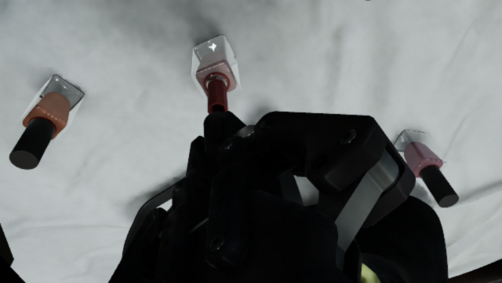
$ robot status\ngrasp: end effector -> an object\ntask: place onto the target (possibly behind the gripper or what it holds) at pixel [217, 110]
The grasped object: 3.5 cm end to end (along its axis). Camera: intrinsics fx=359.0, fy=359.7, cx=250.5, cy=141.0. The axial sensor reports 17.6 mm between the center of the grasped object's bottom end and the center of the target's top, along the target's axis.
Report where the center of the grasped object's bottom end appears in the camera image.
(218, 124)

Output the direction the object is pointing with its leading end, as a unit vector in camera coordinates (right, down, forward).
[-0.14, -0.52, 0.84]

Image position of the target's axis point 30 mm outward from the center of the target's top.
(219, 141)

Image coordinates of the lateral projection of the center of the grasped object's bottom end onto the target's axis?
(218, 127)

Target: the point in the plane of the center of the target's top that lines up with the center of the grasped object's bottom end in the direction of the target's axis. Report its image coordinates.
(217, 106)

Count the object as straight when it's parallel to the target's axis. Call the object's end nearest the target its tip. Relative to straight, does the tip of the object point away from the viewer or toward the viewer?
away

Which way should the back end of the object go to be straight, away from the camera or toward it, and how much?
Away from the camera, 8 degrees.

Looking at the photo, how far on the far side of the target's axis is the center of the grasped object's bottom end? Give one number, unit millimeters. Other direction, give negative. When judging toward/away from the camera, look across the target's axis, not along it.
-2.7

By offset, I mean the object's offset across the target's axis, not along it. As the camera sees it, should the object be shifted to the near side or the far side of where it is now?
the far side
